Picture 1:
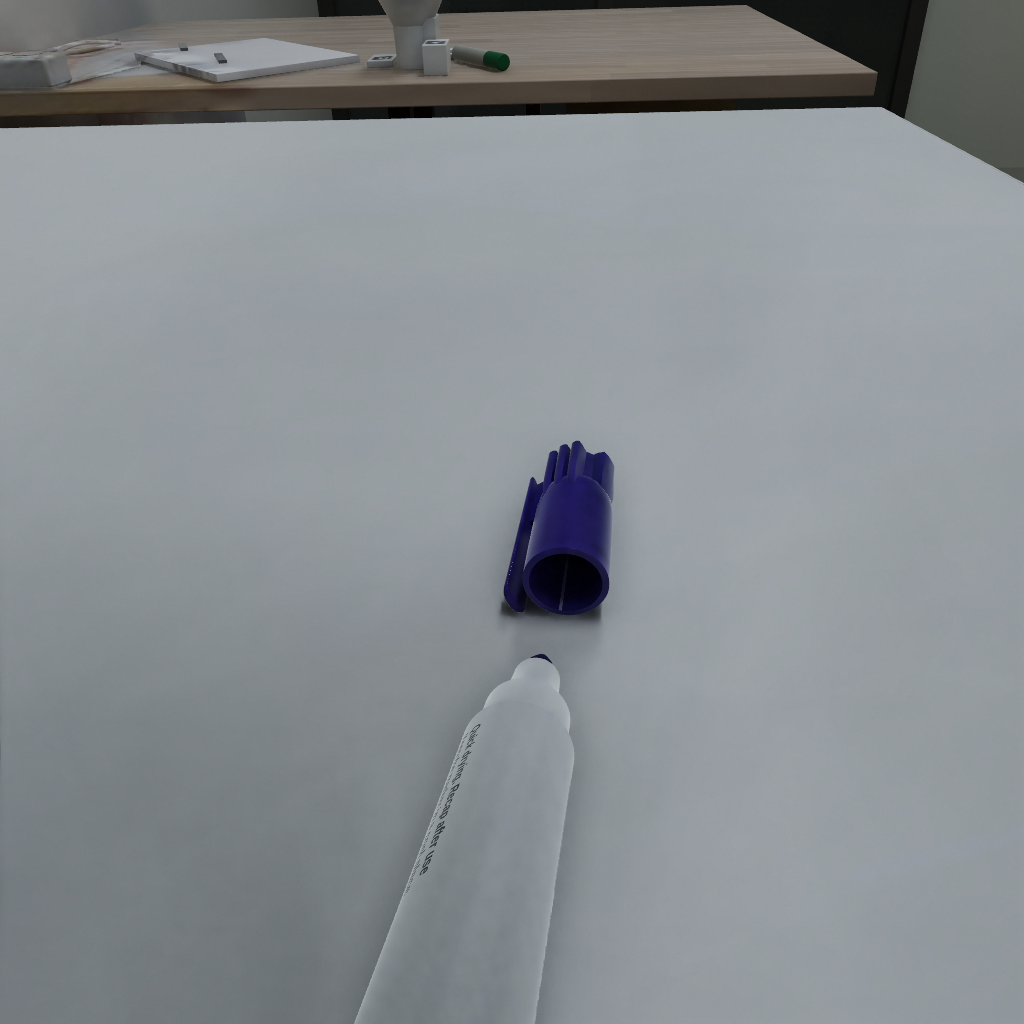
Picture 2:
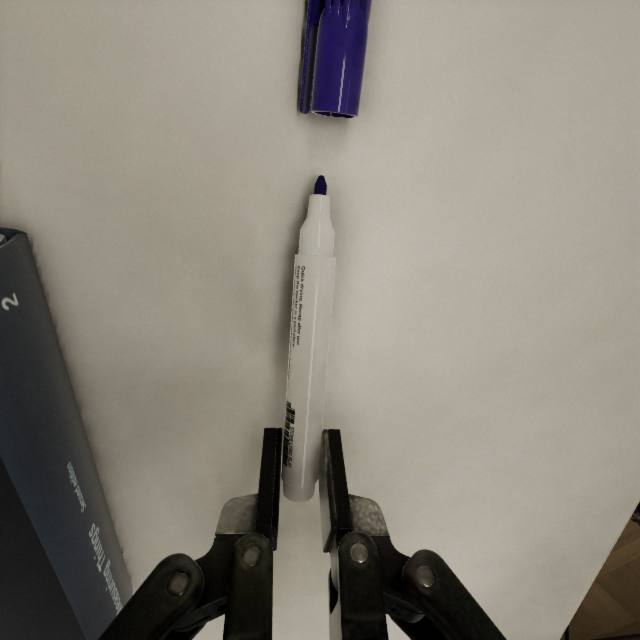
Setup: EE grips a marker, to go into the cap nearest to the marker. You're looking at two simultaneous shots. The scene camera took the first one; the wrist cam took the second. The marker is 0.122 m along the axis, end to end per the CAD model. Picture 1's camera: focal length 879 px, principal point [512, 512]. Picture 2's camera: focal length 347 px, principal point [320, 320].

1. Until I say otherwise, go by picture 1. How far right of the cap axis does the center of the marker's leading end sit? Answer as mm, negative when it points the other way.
-2.2
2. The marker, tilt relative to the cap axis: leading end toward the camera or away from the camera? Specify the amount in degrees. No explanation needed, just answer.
away, 18°
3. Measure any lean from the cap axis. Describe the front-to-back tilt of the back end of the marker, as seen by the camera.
Leaning toward the camera
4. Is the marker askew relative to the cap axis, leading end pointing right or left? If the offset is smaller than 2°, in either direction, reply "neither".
right
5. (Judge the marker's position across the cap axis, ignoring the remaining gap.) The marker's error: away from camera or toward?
Away from the camera.
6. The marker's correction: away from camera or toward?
Toward the camera.
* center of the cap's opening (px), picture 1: [565, 583]
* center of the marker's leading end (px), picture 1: [542, 657]
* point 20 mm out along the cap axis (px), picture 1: [555, 661]
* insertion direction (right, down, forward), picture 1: [0.13, -0.57, 0.81]
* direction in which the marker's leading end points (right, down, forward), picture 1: [0.15, -0.28, 0.95]
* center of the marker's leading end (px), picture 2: [321, 174]
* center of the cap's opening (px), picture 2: [334, 114]
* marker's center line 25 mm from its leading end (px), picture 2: [316, 246]
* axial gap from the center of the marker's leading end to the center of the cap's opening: 18.7 mm
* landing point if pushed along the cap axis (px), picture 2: [327, 113]
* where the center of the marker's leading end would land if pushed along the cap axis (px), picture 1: [553, 584]
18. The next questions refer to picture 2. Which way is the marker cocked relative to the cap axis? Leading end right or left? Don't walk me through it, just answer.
left
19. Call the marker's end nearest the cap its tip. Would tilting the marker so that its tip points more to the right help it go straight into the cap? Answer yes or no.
yes
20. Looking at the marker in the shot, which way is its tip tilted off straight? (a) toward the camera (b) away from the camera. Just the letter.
b
